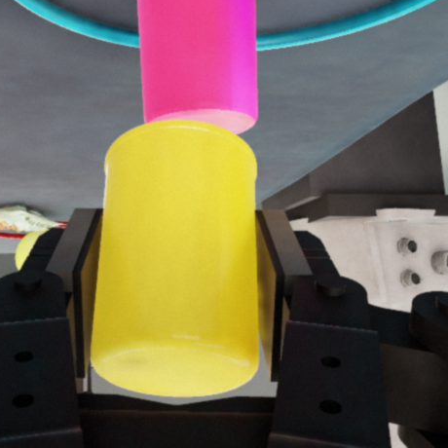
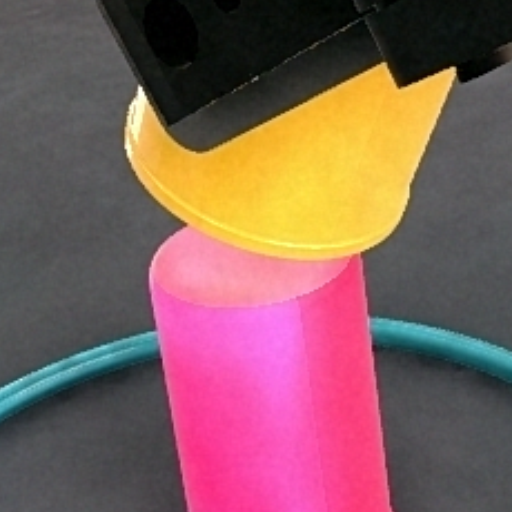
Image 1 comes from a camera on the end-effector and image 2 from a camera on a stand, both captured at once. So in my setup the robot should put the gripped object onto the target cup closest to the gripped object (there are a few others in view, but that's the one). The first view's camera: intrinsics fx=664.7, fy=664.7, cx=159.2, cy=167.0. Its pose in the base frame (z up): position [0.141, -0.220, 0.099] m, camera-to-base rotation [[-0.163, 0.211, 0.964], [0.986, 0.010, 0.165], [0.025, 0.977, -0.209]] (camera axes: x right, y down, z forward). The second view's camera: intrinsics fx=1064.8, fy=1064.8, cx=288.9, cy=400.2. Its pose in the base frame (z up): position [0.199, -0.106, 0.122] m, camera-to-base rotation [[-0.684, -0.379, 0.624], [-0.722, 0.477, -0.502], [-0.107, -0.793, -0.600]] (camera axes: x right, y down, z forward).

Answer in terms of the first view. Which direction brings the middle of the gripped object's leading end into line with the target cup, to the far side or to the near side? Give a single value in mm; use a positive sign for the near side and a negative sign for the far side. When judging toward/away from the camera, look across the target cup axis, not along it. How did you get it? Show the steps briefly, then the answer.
The first view: leading end at [180, 167], target cup at [201, 127]
The second view: leading end at [268, 161], target cup at [251, 248]
Let g be the gap along the axis, d the offset away from the first view's camera, and s the offset to the right in the first view
s ≈ -5.5 mm
In the first view it looks 9.6 mm out along the axis: 0.96 g + 0.27 d = 9.6
In the second view it looks 3.7 mm across the axis (right is positive): -0.77 d - 0.64 s = 3.7
Solving: g = 10.1 mm, d = -0.2 mm
Final answer: -0.2
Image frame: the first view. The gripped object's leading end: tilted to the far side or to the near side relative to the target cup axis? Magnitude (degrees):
far side, 24°
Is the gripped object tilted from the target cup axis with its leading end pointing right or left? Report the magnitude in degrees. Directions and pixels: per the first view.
right, 3°
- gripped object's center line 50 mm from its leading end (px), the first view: [173, 367]
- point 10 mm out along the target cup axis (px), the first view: [202, 166]
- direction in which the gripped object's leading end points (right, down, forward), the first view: [0.05, -0.81, 0.59]
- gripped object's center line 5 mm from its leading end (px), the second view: [278, 129]
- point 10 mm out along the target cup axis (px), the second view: [241, 179]
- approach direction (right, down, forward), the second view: [0.11, 0.79, 0.60]
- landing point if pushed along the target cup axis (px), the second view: [277, 230]
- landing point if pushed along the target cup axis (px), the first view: [179, 128]
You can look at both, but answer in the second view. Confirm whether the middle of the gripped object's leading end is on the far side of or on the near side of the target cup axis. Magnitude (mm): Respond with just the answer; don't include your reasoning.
far side, 4.1 mm
